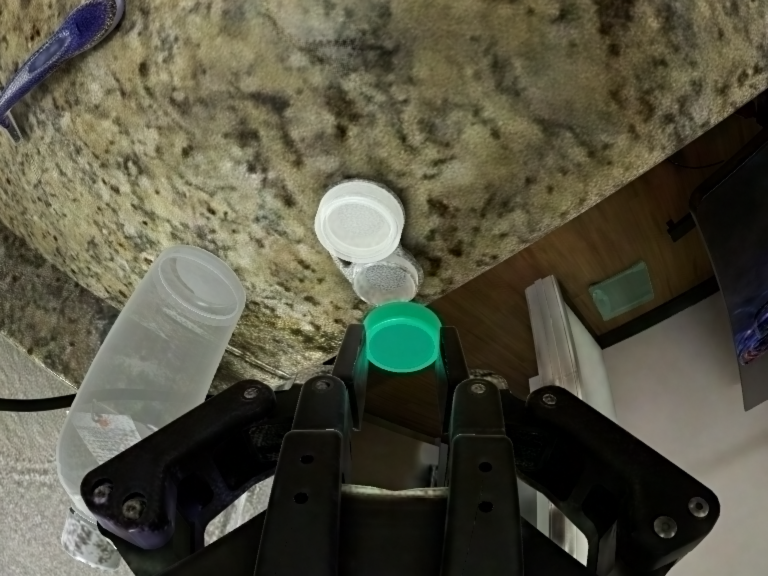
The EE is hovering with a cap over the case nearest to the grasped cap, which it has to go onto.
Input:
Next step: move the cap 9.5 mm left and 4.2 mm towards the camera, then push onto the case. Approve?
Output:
No. Swing the cap's rear end 3 deg left and 12 deg away from the camera, pivoting on its leading end. Then make that move, and slide it straight on.
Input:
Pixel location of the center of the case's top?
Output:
[384, 286]
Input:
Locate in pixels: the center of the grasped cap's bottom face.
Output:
[402, 332]
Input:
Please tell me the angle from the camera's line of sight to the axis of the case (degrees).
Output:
49
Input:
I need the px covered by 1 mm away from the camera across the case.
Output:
1.6
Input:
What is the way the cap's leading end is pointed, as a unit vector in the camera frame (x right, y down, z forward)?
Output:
[0.06, -0.59, 0.80]
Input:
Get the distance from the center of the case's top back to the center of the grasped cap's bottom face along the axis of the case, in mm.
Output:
18.4
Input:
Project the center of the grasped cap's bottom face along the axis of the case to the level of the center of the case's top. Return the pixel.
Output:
[405, 296]
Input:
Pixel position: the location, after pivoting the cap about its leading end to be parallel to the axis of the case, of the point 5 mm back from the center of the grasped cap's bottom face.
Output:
[401, 343]
